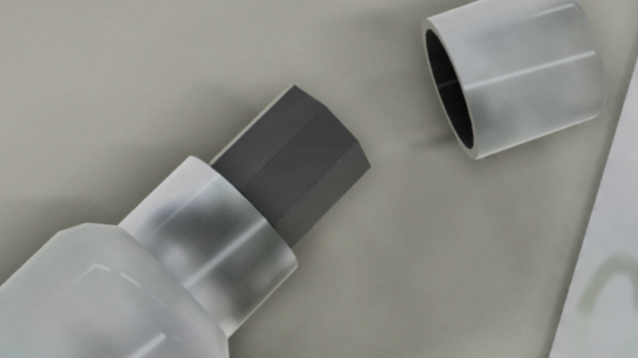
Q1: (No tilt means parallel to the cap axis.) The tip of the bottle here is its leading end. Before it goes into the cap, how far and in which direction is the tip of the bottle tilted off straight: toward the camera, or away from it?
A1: 11° away from the camera
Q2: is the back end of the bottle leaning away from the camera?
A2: no
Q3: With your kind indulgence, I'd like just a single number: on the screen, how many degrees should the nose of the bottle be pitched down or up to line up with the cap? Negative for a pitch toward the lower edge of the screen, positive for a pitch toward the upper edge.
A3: -25°
